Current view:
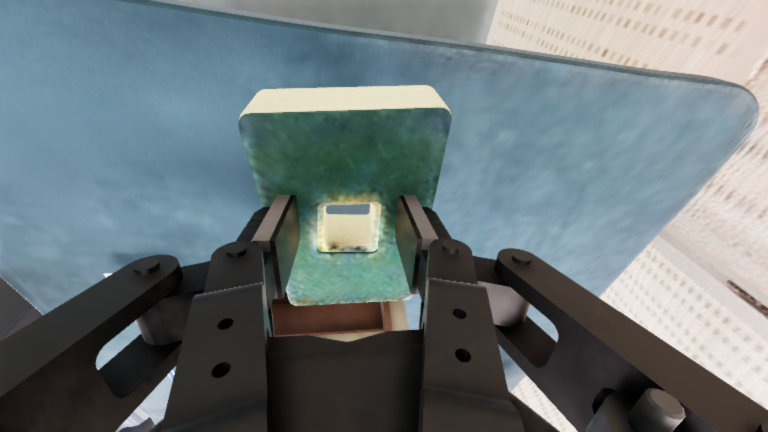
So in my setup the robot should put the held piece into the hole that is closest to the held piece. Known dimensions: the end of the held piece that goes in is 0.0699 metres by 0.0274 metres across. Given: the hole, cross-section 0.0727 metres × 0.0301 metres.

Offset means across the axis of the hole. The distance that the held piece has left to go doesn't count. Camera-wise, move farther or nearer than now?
Nearer
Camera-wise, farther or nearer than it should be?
Farther
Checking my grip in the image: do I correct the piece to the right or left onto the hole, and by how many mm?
Left, 16.6 mm
